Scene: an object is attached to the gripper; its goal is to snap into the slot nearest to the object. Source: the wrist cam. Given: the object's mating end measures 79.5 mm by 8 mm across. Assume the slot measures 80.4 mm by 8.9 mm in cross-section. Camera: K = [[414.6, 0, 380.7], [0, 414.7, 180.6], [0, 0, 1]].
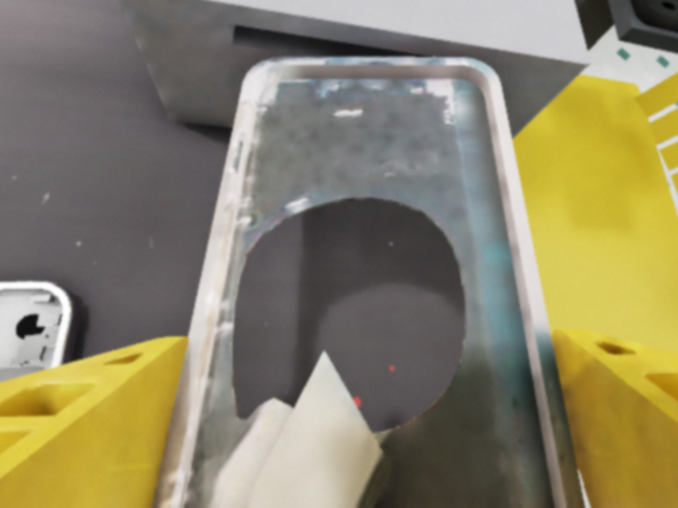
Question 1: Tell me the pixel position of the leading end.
(372, 66)

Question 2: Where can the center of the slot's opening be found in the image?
(356, 53)

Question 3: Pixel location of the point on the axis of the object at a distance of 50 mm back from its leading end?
(371, 200)

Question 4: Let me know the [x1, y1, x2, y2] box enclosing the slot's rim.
[228, 23, 473, 79]

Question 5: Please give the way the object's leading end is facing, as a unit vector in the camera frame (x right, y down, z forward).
[-0.01, -0.87, 0.50]

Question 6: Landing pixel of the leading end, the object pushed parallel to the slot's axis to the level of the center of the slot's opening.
(372, 54)

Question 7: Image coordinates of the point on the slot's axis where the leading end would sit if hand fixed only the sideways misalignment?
(355, 65)

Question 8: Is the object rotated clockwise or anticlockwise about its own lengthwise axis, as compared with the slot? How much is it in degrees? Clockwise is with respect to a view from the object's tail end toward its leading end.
Anticlockwise, 12.5 degrees

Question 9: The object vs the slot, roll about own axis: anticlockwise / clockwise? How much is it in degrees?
Anticlockwise, 12.5 degrees

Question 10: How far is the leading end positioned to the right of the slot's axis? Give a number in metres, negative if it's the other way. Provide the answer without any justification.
0.005

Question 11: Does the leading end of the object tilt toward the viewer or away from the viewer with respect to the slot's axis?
Away

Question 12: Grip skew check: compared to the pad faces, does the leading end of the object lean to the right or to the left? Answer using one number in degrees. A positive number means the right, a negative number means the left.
0.9

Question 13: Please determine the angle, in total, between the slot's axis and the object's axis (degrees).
5.7 degrees
